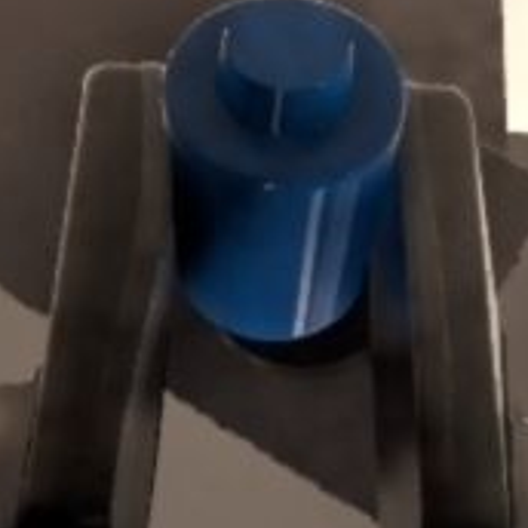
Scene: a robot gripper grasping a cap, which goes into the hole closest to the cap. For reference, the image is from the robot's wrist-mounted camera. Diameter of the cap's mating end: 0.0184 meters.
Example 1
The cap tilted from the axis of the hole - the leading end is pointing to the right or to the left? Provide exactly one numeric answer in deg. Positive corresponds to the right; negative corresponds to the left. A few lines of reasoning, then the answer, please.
Leading end at (270, 257)
20 mm back along its center line: (281, 113)
If it were straight, that would be at (276, 257)
The difference has a component of 6.5 px to the right
At about 12.95 px/mm, that's 6.5 / 12.95 = 0.5 mm
Its tail end leans asin(0.5 / 20) = 1° that way, so its leading end points to the left
=> -1
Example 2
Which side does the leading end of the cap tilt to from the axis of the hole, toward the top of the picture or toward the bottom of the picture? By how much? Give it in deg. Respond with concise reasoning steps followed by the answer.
Leading end at (270, 257)
20 mm back along its center line: (281, 113)
If it were straight, that would be at (276, 257)
The difference has a component of 145.8 px toward the top of the picture
At about 13.24 px/mm, that's 145.8 / 13.24 = 11.0 mm
Its tail end leans asin(11.0 / 20) = 33° that way, so its leading end points toward the bottom of the picture
=> 33° down
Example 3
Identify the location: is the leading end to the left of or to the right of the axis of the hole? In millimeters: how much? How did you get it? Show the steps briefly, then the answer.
Leading end at (270, 257), hole at (310, 251)
Gap along the axis ≈ 14.8 mm
Pushed straight in, it lands at (267, 258)
Its miss has a component of 43.1 px to the left
Scale that way ≈ 10.28 px/mm
Offset = 43.1 / 10.28 = 4.2 mm
=> 4.2 mm left
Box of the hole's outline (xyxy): [189, 129, 430, 379]
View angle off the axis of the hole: 3°
